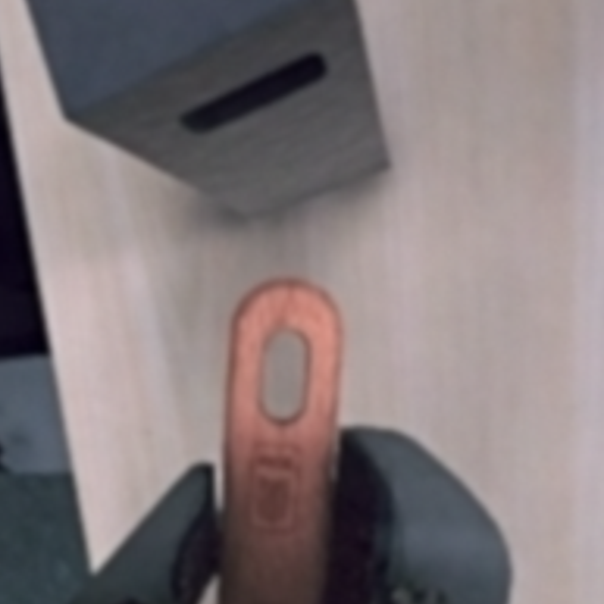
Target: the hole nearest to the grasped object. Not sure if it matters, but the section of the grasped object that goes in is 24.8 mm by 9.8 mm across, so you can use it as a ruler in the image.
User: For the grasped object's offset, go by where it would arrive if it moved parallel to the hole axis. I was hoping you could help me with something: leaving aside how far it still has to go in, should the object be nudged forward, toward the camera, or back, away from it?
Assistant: forward

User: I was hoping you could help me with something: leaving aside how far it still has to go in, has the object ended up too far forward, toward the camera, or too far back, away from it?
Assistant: back

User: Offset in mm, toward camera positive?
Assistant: -15.0 mm

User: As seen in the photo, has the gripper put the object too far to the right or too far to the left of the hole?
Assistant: It has put it too far to the left.

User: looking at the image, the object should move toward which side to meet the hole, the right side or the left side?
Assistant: the right side

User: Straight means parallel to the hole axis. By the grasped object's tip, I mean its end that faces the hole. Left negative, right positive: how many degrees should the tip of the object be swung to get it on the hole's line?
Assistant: -20°
